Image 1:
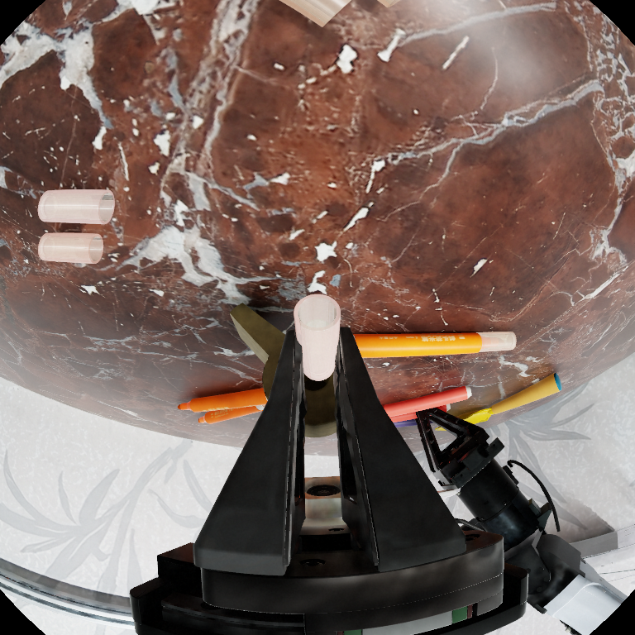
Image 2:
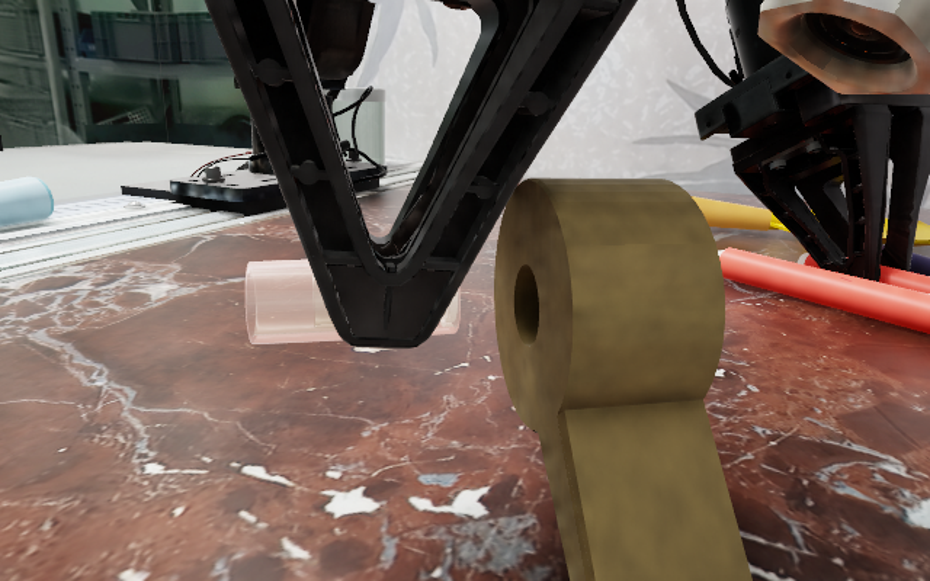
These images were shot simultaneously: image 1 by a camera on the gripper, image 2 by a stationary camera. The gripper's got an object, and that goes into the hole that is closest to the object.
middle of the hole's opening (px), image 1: (313, 374)
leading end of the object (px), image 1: (318, 364)
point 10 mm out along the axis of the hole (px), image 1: (312, 365)
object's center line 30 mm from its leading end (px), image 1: (317, 322)
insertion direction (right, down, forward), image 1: [0.02, 0.59, 0.81]
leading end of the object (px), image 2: (453, 295)
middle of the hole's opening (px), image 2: (525, 305)
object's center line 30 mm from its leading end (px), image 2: (285, 301)
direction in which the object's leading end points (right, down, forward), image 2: [0.98, -0.03, 0.20]
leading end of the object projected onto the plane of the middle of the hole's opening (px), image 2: (522, 293)
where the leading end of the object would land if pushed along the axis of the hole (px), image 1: (318, 378)
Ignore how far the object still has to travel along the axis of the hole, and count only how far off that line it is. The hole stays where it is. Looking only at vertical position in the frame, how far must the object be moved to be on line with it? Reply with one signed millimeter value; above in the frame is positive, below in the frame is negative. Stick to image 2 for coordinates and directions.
-2.3 mm
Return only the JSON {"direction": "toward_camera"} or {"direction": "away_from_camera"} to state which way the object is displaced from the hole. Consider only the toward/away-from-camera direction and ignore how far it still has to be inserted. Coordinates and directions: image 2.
{"direction": "away_from_camera"}
